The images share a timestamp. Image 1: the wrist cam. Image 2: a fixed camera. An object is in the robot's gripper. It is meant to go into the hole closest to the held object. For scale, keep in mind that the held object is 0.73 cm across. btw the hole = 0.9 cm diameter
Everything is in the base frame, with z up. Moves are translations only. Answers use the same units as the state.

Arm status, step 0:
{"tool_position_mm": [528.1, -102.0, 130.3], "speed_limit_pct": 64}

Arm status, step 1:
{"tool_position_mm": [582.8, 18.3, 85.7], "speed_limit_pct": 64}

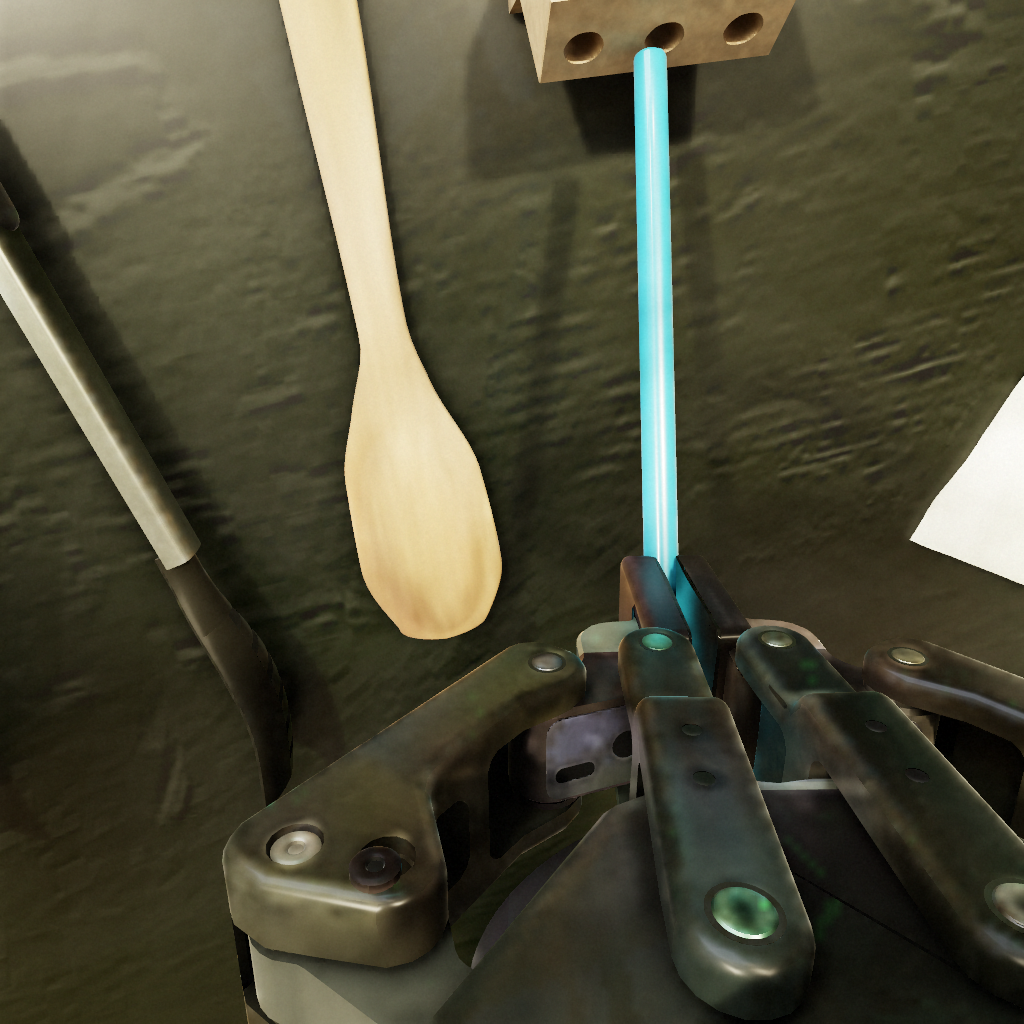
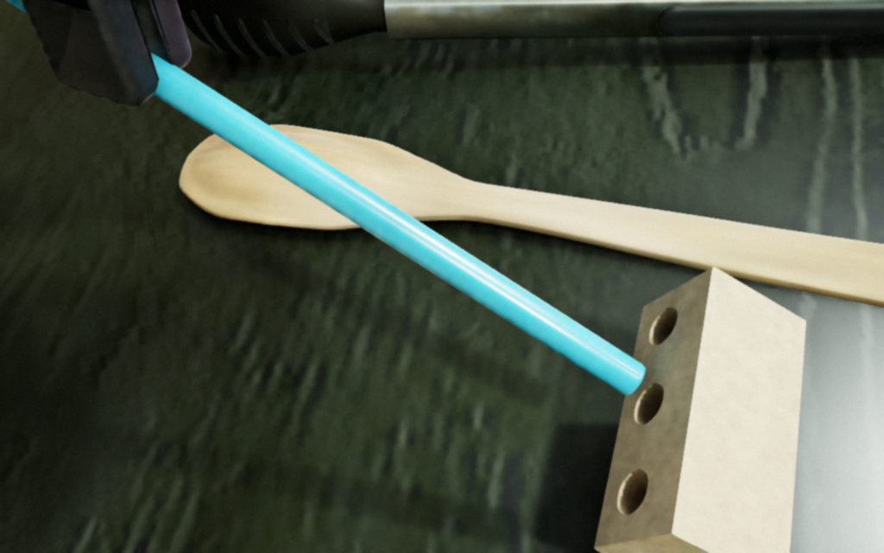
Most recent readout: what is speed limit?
64%
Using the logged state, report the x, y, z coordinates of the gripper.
[582.8, 18.3, 85.7]
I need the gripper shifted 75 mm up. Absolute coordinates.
[582.8, 18.3, 160.7]
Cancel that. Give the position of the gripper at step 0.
[528.1, -102.0, 130.3]
